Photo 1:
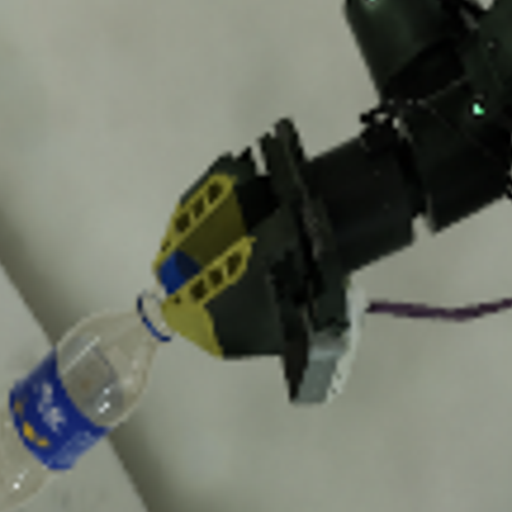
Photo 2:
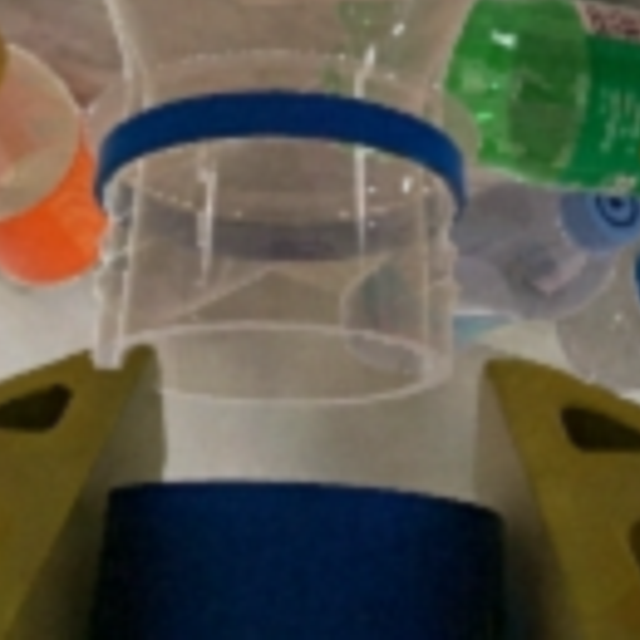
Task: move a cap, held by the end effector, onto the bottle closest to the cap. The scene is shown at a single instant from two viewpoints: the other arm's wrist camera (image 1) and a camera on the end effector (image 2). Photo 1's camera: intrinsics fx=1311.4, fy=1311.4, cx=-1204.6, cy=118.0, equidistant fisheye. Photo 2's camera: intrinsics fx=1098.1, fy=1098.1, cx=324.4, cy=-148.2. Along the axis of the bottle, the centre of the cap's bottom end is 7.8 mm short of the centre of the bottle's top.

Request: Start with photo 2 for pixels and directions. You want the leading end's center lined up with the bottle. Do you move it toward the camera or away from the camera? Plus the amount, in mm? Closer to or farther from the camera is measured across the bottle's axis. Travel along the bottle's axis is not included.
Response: 5 mm toward
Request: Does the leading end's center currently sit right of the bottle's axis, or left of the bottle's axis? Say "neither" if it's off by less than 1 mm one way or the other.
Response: Right
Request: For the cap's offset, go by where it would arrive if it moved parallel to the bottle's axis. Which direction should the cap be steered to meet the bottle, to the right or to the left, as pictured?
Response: It should be steered to the left.
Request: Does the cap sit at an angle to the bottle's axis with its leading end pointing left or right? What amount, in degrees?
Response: 1° right
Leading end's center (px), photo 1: [176, 288]
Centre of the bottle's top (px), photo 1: [172, 299]
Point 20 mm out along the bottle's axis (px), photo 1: [196, 273]
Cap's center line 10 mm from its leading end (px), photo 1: [188, 275]
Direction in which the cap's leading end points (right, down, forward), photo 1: [-0.02, 0.69, 0.72]
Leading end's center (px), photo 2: [296, 512]
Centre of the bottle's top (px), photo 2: [273, 371]
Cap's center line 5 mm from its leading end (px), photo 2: [292, 600]
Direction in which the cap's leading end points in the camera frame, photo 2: [0.04, -0.79, 0.61]
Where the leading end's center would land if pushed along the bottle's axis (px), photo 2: [301, 387]
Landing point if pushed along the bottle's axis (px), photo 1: [166, 298]
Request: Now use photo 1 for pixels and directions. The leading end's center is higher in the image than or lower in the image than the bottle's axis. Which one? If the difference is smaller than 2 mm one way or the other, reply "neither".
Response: Higher
